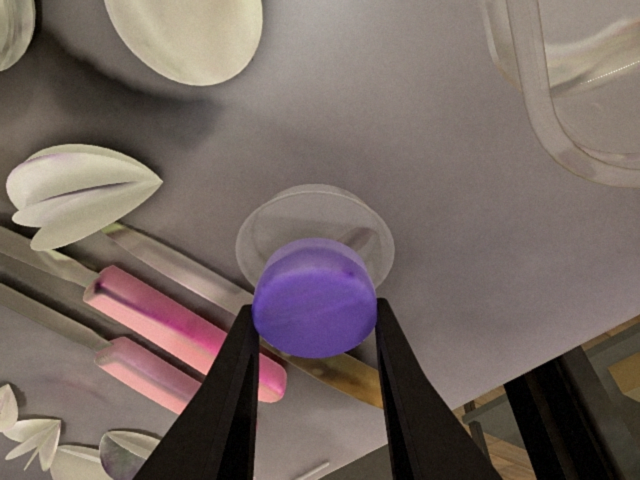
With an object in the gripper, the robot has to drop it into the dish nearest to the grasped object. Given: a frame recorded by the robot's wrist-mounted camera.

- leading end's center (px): [315, 281]
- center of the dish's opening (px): [315, 256]
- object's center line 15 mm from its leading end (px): [314, 310]
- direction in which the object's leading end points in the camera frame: [0.00, -0.55, 0.84]
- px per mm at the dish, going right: 2.6
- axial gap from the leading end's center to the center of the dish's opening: 13.2 mm
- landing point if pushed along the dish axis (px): [315, 256]

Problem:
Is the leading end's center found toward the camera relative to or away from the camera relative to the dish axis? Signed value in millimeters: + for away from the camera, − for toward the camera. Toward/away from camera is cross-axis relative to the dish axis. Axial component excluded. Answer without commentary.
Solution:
-0.3

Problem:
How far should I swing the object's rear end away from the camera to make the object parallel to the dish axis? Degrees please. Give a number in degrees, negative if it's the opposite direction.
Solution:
7

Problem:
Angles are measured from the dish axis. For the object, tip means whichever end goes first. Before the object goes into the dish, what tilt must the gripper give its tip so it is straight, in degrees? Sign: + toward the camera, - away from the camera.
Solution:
+7°
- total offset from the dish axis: 0.4 mm
